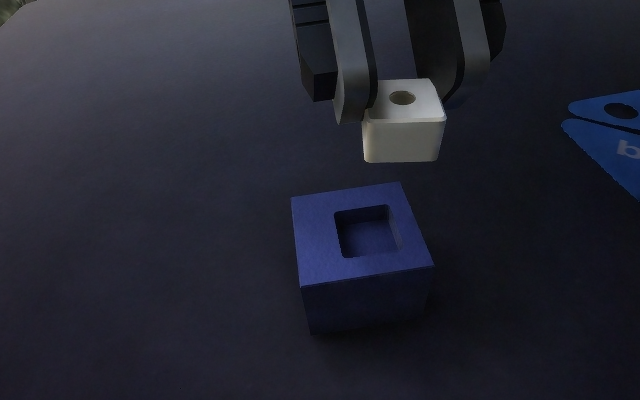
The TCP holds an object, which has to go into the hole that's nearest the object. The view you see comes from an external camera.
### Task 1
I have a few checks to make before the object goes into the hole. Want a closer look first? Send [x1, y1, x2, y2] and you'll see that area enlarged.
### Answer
[240, 40, 500, 300]
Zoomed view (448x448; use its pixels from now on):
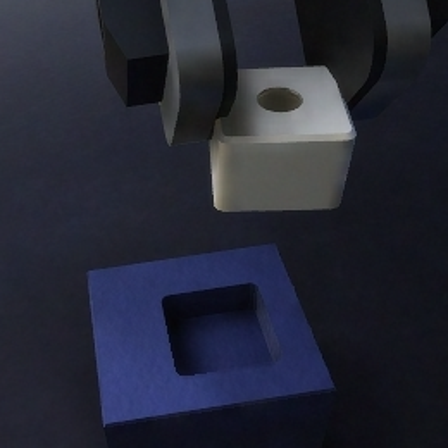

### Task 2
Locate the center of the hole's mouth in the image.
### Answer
(219, 326)

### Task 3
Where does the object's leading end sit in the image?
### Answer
(270, 174)

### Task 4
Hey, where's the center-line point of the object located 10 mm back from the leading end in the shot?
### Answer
(277, 112)

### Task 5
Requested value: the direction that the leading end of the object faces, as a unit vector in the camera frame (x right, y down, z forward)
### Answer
[0.06, 0.67, 0.74]

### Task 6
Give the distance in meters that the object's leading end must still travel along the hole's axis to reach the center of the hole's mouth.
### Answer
0.0274 m

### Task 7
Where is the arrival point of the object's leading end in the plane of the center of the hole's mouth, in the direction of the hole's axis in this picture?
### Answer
(258, 301)

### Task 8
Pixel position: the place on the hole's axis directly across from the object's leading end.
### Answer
(222, 200)

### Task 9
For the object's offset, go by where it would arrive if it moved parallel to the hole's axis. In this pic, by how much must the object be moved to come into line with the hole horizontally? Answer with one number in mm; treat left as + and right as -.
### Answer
+6.3 mm

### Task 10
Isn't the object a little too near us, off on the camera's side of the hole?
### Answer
No

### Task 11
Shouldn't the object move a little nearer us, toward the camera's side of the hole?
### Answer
Yes

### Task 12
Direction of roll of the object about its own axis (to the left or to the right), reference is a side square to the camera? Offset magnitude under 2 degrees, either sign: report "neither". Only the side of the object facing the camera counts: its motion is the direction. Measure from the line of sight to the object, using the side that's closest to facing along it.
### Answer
right

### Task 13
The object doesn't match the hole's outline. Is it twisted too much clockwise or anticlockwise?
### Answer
clockwise

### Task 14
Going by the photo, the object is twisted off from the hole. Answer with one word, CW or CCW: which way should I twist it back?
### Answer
CCW

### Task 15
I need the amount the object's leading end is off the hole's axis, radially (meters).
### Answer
0.0089
